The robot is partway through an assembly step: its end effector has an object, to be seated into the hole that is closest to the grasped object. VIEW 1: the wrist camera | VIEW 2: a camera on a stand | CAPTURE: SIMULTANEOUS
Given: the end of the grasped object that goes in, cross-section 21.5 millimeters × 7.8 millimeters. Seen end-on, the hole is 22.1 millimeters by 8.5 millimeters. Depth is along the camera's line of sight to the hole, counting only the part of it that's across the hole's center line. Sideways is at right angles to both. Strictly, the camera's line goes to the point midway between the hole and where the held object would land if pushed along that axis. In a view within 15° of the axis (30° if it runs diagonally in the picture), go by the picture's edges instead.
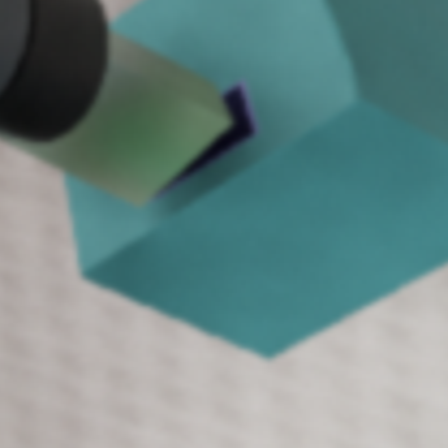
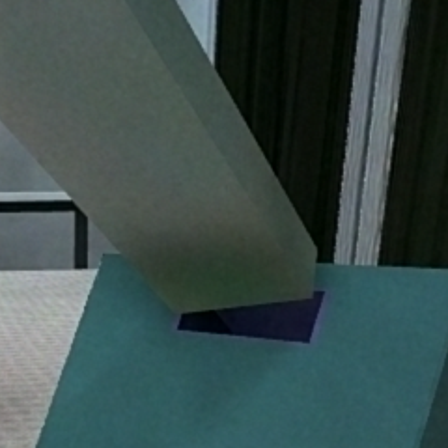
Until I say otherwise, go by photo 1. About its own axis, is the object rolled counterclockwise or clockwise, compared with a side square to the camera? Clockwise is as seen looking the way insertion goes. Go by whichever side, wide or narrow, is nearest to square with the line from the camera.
clockwise

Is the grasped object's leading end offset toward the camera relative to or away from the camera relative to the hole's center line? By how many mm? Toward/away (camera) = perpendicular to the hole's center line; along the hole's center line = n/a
toward, 1.6 mm

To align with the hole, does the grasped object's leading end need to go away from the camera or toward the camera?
away

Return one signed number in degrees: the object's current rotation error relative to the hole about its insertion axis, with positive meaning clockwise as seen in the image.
-11

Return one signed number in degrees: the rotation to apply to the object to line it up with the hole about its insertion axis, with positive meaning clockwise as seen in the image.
11
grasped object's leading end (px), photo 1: (178, 146)
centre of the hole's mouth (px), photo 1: (196, 141)
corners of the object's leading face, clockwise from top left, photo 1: (126, 168), (214, 82), (233, 122), (141, 209)
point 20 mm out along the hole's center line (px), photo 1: (102, 95)
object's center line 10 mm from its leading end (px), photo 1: (131, 122)
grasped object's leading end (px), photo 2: (243, 283)
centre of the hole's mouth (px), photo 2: (247, 311)
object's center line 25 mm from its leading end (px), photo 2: (177, 192)
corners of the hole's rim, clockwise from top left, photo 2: (192, 282), (325, 290), (309, 343), (176, 329)
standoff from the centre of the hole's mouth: 4.5 mm
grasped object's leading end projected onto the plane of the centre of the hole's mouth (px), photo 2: (253, 296)
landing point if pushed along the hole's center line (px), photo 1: (199, 156)

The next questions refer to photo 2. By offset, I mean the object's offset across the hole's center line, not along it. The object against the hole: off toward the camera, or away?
away

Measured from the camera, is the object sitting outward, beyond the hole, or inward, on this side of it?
Outward
